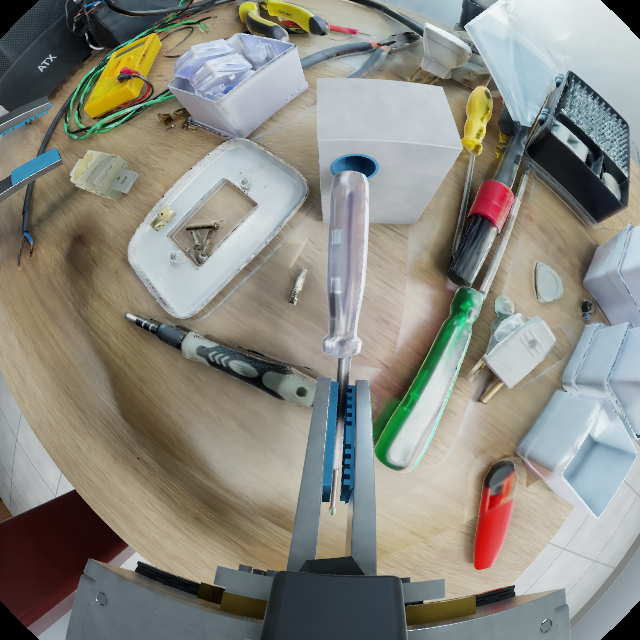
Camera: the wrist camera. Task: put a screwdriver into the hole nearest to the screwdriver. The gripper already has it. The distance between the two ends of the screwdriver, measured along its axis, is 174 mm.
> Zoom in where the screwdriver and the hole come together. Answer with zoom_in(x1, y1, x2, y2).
zoom_in(220, 90, 440, 310)
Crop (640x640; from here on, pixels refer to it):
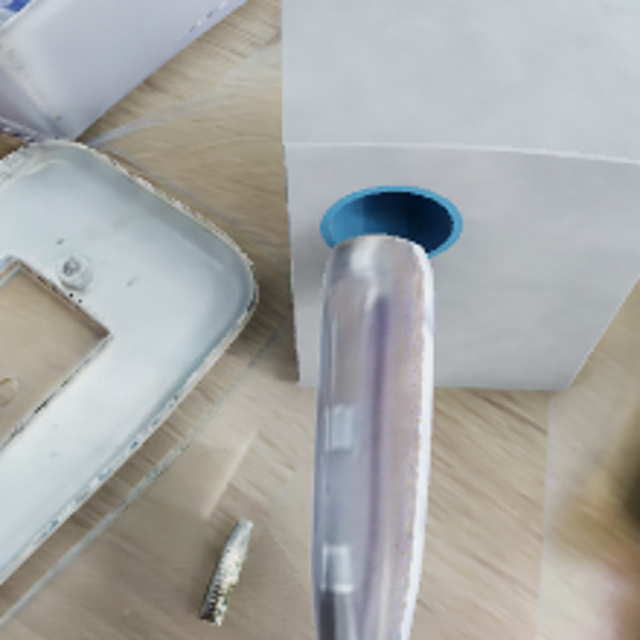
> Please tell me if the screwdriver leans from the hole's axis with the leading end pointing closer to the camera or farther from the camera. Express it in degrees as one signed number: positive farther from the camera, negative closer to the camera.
-10
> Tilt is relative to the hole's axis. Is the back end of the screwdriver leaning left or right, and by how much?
Left, 5°
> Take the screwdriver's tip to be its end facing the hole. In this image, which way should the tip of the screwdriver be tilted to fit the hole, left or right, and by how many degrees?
Left, 5 degrees
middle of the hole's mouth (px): [391, 227]
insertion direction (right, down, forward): [-0.01, -0.99, 0.10]
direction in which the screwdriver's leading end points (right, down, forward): [0.05, -0.99, -0.09]
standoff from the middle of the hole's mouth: 3.6 mm
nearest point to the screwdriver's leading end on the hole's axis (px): [393, 245]
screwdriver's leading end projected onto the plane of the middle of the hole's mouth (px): [378, 228]
